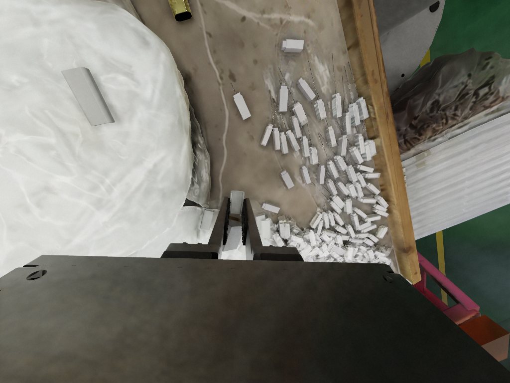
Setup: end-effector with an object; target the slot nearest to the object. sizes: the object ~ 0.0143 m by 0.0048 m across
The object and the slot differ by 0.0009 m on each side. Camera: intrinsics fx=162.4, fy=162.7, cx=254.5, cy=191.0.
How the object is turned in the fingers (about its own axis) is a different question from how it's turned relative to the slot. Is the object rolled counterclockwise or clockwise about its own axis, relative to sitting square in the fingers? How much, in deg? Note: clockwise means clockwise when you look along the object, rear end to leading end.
Unclear from this view: probably between 26 degrees clockwise and 12 degrees counterclockwise. I'd look again from closer, or from another side.
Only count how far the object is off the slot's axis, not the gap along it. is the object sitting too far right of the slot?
yes
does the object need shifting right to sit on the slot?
no
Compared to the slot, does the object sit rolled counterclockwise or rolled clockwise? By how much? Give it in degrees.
Hard to tell from this view: probably between 13 degrees clockwise and 25 degrees counterclockwise. A closer look or another angle would help.
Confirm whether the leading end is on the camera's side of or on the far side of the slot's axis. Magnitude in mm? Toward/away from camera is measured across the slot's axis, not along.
Hard to tell from this view: probably between 1 mm to the camera's side and 10 mm to the far side. A closer look or another angle would help.
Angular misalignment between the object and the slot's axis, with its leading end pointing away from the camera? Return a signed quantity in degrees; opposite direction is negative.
17
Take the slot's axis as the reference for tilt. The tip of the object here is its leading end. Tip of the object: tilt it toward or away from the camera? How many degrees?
Toward, 17°
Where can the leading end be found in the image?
(235, 214)
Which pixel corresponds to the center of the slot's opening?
(231, 218)
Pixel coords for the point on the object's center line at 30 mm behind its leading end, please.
(237, 193)
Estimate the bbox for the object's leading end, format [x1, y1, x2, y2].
[229, 212, 241, 216]
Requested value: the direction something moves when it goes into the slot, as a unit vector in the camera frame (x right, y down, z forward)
[-0.33, 0.90, 0.30]
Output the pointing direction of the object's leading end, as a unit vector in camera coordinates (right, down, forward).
[-0.15, 0.81, 0.57]
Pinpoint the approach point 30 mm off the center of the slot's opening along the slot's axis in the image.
(239, 194)
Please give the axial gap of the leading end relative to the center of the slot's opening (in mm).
5 mm
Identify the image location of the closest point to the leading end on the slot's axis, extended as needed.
(233, 214)
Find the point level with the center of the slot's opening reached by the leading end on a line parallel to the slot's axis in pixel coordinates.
(234, 217)
